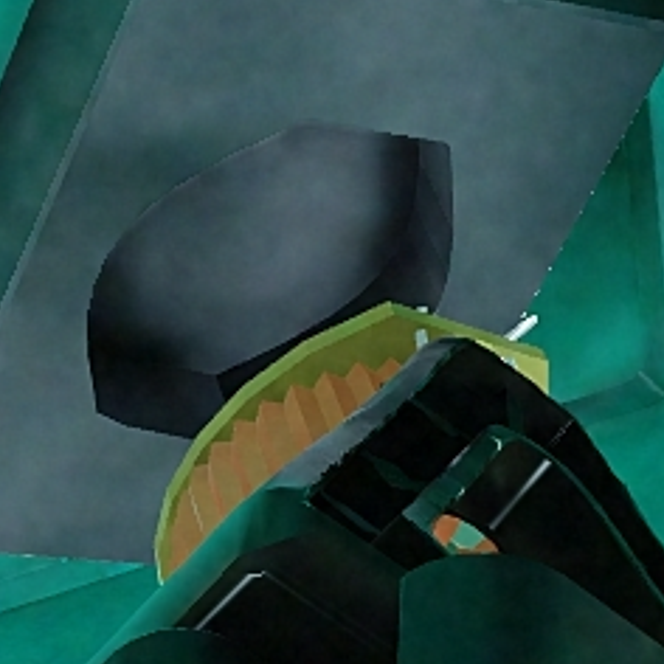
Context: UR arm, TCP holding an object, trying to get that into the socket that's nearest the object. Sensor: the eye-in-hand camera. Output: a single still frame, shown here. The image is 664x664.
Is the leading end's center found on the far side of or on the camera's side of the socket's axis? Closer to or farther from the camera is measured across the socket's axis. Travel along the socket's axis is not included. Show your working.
Leading end at (349, 467), socket at (272, 292)
Gap along the axis ≈ 23.0 mm
Pushed straight in, it lands at (271, 272)
Its miss has a component of 18.9 px towards the camera
Scale that way ≈ 8.56 px/mm
Offset = 18.9 / 8.56 = 2.2 mm
=> Camera's side

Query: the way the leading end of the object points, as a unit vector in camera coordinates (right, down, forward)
[-0.29, -0.62, 0.73]

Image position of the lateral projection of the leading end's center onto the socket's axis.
(350, 487)
